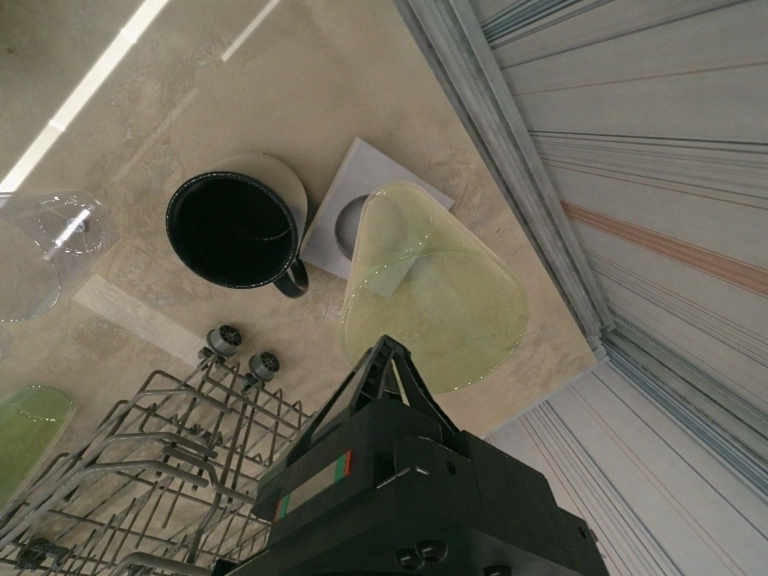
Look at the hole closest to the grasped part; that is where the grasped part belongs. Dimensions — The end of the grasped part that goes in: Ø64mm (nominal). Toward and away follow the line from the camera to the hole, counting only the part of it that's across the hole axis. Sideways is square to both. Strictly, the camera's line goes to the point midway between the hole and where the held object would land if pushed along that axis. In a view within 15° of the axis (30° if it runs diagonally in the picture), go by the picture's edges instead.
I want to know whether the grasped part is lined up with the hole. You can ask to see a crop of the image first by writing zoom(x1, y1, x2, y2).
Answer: zoom(260, 50, 550, 340)
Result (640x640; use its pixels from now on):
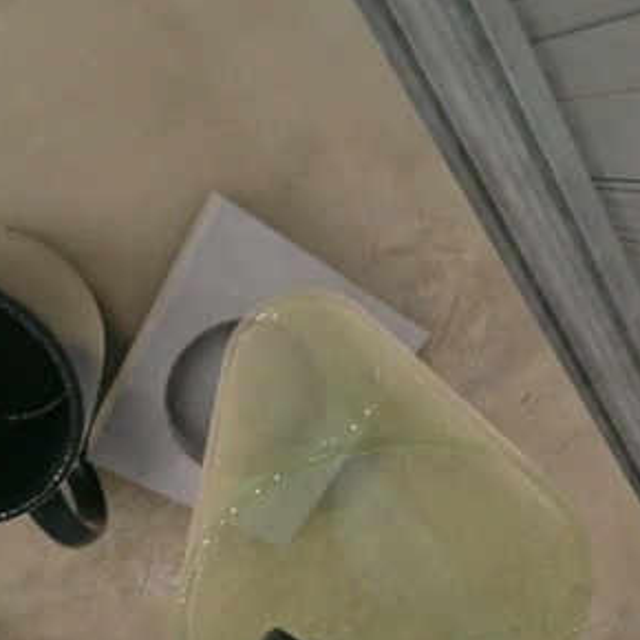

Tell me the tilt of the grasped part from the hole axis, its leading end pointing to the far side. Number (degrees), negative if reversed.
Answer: -1

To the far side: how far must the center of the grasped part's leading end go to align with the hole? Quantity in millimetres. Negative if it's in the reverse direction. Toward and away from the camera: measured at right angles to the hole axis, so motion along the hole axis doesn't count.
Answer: 6.3

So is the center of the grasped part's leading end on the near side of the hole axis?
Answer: yes

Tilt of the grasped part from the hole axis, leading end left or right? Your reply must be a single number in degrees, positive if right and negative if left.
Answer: 7

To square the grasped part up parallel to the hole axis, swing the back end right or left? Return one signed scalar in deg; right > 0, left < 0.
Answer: 7

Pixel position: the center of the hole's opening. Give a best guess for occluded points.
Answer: (247,402)

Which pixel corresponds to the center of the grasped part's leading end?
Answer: (305,372)

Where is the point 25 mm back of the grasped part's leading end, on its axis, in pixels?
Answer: (313,398)

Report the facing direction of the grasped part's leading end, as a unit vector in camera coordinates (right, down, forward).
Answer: [-0.07, -0.54, 0.84]

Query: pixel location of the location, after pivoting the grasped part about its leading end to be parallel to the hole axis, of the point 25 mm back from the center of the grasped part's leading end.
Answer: (321,393)

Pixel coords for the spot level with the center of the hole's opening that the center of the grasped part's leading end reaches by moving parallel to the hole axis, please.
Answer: (293,356)
